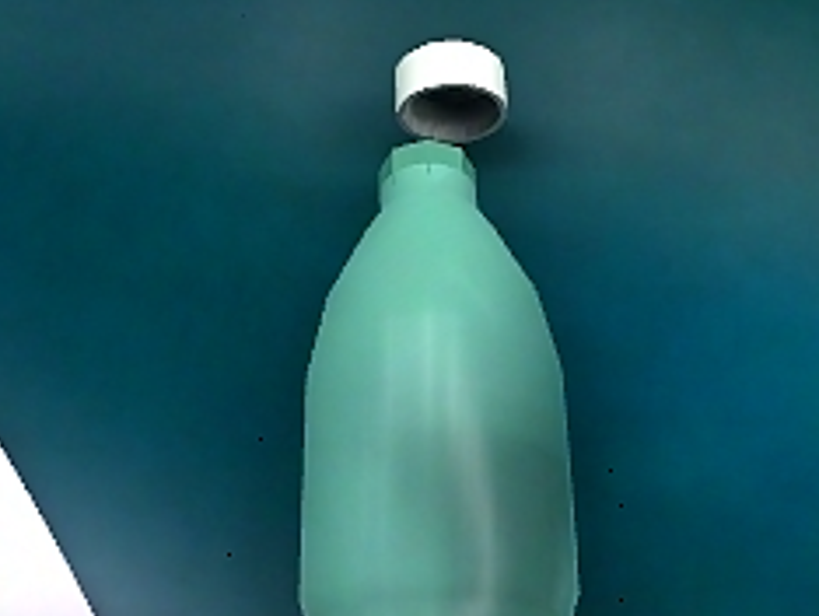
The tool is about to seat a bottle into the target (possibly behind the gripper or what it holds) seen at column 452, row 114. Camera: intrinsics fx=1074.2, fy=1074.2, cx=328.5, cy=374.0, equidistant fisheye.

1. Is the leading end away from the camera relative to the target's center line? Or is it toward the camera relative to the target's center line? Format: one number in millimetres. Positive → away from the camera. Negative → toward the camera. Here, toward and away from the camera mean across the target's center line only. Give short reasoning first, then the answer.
Leading end at (426, 170), target at (452, 114)
Gap along the axis ≈ 18.4 mm
Pushed straight in, it lands at (424, 112)
Its miss has a component of 3.1 px toward the camera
Scale that way ≈ 1.98 px/mm
Offset = 3.1 / 1.98 = 1.6 mm
=> -1.6
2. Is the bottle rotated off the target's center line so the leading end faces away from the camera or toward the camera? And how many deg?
Away, 9°
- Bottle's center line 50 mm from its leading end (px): (432, 332)
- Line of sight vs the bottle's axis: 51°
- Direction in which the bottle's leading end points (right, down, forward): [0.02, -0.88, 0.47]
